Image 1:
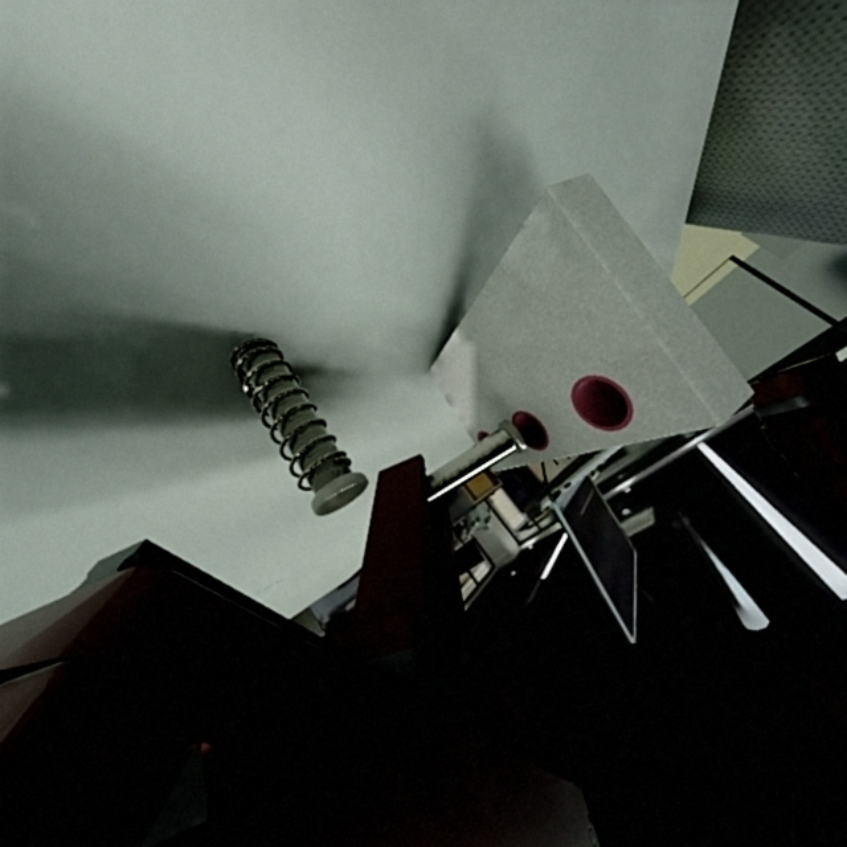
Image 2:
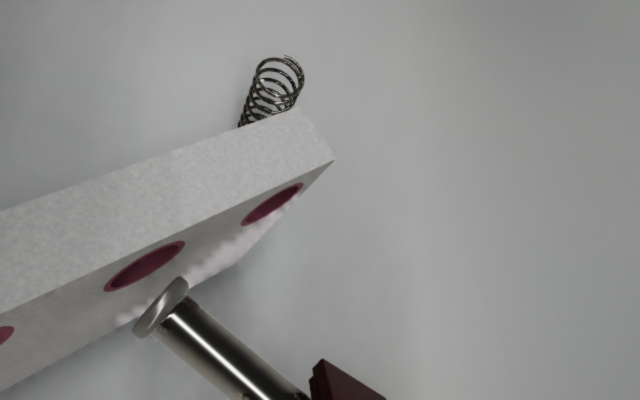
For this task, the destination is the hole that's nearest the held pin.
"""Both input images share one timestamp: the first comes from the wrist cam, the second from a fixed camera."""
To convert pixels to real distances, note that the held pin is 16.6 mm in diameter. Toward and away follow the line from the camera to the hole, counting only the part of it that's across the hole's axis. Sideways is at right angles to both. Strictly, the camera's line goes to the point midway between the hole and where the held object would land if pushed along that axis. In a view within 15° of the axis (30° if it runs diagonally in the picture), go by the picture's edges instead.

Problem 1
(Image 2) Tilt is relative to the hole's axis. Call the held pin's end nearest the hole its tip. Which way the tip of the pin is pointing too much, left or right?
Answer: It points too much to the left.
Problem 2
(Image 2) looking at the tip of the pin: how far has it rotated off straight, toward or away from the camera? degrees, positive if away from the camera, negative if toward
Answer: -7.2°
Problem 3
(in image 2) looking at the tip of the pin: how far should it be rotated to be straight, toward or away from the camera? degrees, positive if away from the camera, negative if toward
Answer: +7.2°
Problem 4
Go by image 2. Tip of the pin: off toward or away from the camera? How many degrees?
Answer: Toward, 7.2°
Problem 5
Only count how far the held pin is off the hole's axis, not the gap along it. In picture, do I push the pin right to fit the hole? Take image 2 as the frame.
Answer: Yes
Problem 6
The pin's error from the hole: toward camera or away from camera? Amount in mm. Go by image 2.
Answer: Away from camera, 1.7 mm.
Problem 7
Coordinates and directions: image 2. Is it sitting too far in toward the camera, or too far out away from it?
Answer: Too far out away from it
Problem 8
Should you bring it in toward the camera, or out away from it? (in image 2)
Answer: In toward the camera
